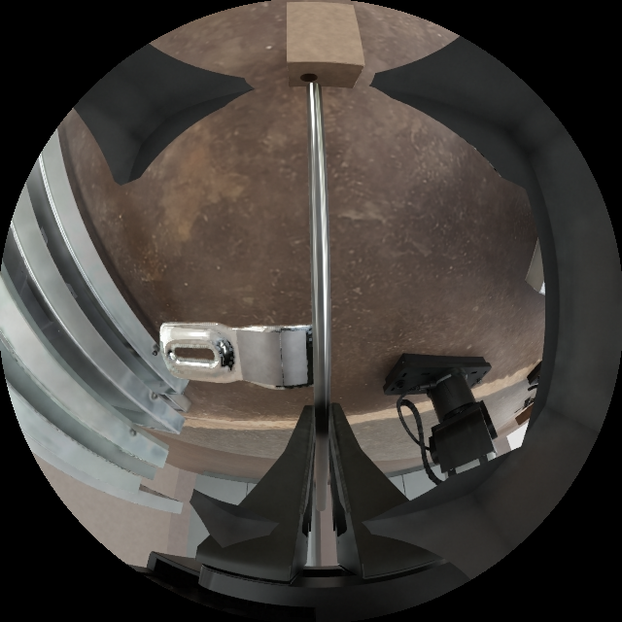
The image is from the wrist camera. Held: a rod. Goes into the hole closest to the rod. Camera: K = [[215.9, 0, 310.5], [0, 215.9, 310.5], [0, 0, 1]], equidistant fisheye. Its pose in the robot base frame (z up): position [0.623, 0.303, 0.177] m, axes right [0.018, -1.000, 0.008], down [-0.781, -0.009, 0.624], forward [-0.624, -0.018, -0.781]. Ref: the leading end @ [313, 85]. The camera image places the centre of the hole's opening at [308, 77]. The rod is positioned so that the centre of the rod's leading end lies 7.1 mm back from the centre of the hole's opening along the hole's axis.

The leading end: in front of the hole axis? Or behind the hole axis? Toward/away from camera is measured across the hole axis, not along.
In front
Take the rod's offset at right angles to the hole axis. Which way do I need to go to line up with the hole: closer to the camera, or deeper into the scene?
Deeper into the scene.
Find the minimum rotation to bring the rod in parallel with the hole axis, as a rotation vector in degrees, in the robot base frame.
[1, -15, 0]
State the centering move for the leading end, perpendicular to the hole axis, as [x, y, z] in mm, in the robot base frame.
[-0.5, 2.0, -1.6]
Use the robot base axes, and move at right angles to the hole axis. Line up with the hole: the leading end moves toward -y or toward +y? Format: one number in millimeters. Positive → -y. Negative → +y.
-2
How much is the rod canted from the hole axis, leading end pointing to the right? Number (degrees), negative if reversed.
0
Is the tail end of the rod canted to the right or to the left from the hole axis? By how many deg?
0°
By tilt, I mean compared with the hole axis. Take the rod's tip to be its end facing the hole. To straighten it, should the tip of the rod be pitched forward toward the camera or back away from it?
The tip should be pitched forward toward the camera.
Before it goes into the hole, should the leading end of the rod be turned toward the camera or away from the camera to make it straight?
toward
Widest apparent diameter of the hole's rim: 18 px
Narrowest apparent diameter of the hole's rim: 8 px
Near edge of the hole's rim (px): [308, 73]
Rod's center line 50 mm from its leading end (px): [317, 163]
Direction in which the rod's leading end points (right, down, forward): [-0.03, -0.98, -0.19]
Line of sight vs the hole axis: 54°
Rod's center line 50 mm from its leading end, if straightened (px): [317, 172]
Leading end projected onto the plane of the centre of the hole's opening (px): [313, 75]
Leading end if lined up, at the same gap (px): [309, 87]
